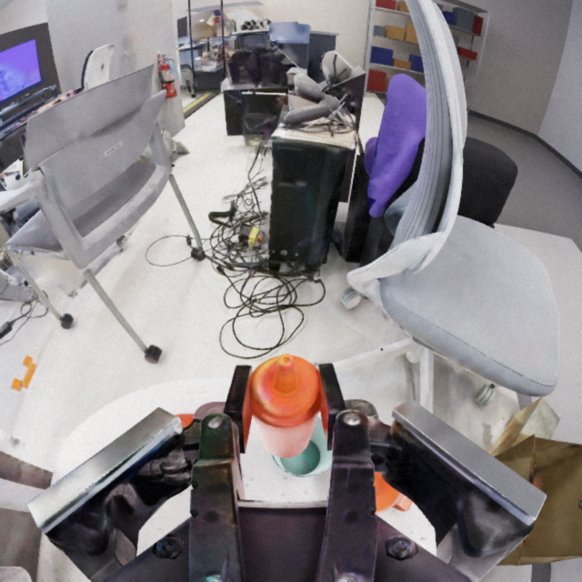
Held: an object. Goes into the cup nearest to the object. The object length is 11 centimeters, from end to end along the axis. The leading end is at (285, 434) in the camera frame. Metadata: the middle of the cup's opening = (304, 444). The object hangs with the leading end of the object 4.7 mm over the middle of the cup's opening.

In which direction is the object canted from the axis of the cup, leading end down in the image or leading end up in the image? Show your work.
Leading end at (285, 434)
50 mm back along its center line: (287, 419)
If it were straight, that would be at (286, 415)
The difference has a component of 4.5 px down in the image
At about 1.73 px/mm, that's 4.5 / 1.73 = 2.6 mm
Its upper end leans asin(2.6 / 50) = 3° that way, so its leading end points up in the image
So: up

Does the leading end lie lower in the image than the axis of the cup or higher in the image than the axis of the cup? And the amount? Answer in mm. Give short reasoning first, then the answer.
Leading end at (285, 434), cup at (304, 444)
Gap along the axis ≈ 4.7 mm
Pushed straight in, it lands at (285, 435)
Its miss has a component of 9.0 px up in the image
Scale that way ≈ 1.34 px/mm
Offset = 9.0 / 1.34 = 6.7 mm
So: 6.7 mm higher

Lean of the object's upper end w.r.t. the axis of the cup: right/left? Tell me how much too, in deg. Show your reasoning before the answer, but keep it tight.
Leading end at (285, 434)
50 mm back along its center line: (287, 419)
If it were straight, that would be at (286, 415)
The difference has a component of 1.6 px right
At about 1.86 px/mm, that's 1.6 / 1.86 = 0.9 mm
Its upper end leans asin(0.9 / 50) = 1° that way, so its leading end points left
So: 1 degree right
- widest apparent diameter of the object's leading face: 49 px
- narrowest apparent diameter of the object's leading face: 46 px
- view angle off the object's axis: 10 degrees
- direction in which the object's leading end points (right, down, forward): [-0.04, 0.61, 0.79]
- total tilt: 3 degrees
